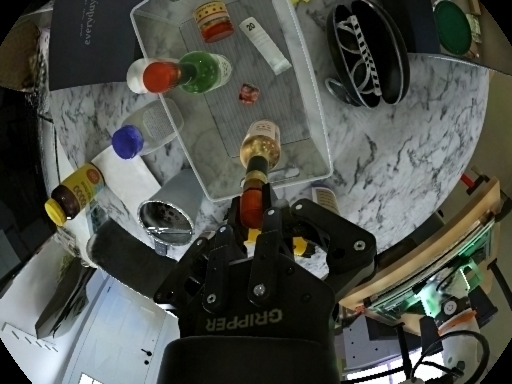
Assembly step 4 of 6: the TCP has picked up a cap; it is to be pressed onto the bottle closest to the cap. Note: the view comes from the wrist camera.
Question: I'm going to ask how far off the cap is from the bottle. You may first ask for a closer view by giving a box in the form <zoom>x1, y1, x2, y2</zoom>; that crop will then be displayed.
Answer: <zoom>210, 150, 310, 250</zoom>
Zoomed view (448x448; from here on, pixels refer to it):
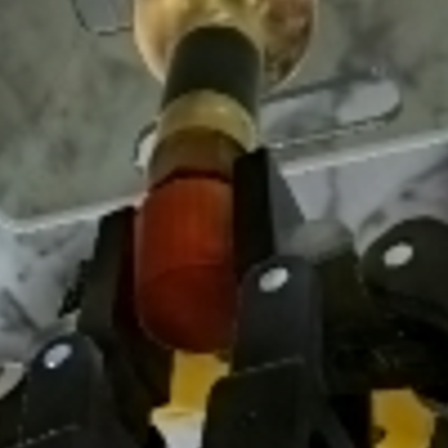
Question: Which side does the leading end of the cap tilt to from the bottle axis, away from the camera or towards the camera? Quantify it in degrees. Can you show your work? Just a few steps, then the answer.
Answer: Leading end at (197, 226)
20 mm back along its center line: (196, 301)
If it were straight, that would be at (187, 297)
The difference has a component of 2.6 px away from the camera
At about 4.45 px/mm, that's 2.6 / 4.45 = 0.6 mm
Its tail end leans asin(0.6 / 20) = 2° that way, so its leading end points towards the camera
Final answer: 2° towards
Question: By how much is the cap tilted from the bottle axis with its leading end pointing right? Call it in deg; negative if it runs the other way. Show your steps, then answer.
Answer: Leading end at (197, 226)
20 mm back along its center line: (196, 301)
If it were straight, that would be at (187, 297)
The difference has a component of 9.0 px right
At about 5.95 px/mm, that's 9.0 / 5.95 = 1.5 mm
Its tail end leans asin(1.5 / 20) = 4° that way, so its leading end points left
Final answer: -4
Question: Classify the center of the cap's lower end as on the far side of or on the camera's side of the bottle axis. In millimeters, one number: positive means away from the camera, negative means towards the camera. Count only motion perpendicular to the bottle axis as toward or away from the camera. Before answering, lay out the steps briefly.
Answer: Leading end at (197, 226), bottle at (197, 207)
Gap along the axis ≈ 2.0 mm
Pushed straight on, it lands at (198, 220)
Its miss has a component of 12.3 px away from the camera
Scale that way ≈ 4.34 px/mm
Offset = 12.3 / 4.34 = 2.8 mm
Final answer: 2.8
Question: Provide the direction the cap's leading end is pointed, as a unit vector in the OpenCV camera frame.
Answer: [0.01, -0.59, 0.81]
